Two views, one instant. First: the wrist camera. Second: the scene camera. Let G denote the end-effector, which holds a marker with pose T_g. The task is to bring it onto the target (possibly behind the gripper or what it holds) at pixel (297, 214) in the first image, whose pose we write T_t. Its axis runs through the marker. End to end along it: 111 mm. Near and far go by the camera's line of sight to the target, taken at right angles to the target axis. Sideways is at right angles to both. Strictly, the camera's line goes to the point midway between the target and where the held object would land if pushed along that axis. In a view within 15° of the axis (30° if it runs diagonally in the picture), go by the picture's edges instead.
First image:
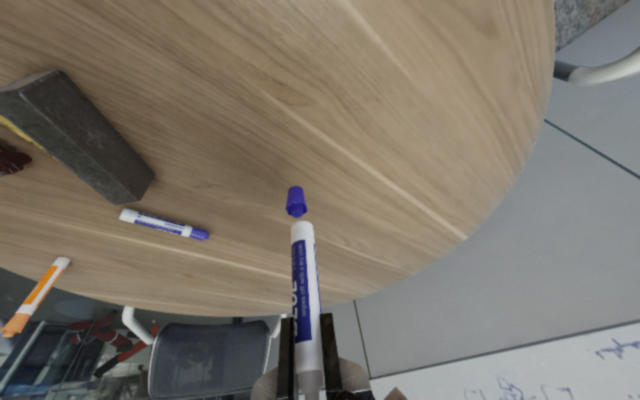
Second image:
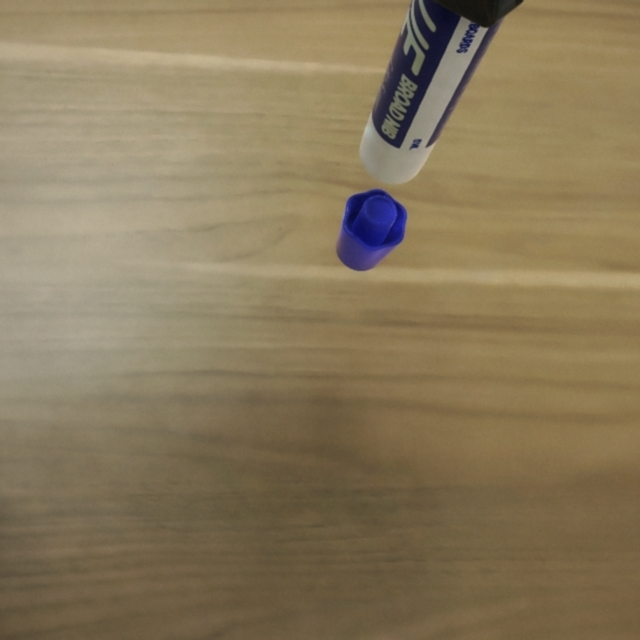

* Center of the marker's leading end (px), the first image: [302, 227]
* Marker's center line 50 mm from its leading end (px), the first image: [305, 289]
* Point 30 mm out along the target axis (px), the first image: [298, 244]
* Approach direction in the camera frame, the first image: [-0.11, -0.72, 0.68]
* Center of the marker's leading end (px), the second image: [390, 155]
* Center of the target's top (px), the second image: [380, 210]
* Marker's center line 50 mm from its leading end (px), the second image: [449, 26]
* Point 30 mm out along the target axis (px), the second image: [408, 158]
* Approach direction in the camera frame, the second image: [-0.15, 0.29, 0.95]
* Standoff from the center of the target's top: 18.6 mm
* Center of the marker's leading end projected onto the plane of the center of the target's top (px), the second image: [374, 187]
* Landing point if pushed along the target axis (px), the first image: [300, 209]

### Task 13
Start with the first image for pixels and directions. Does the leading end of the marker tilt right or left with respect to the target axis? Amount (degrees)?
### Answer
Right, 0.5°

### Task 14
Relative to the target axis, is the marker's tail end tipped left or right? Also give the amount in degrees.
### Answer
Left, 0.5°

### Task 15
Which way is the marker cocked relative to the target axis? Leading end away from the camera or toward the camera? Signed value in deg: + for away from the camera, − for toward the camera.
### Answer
+1.0

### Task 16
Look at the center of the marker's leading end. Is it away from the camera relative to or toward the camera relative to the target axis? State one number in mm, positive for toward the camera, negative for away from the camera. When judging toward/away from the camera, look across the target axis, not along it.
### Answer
+6.2

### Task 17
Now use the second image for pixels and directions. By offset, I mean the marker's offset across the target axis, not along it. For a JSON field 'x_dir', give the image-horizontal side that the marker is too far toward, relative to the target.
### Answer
left

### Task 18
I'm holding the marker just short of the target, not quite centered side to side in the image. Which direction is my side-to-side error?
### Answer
Leftward.
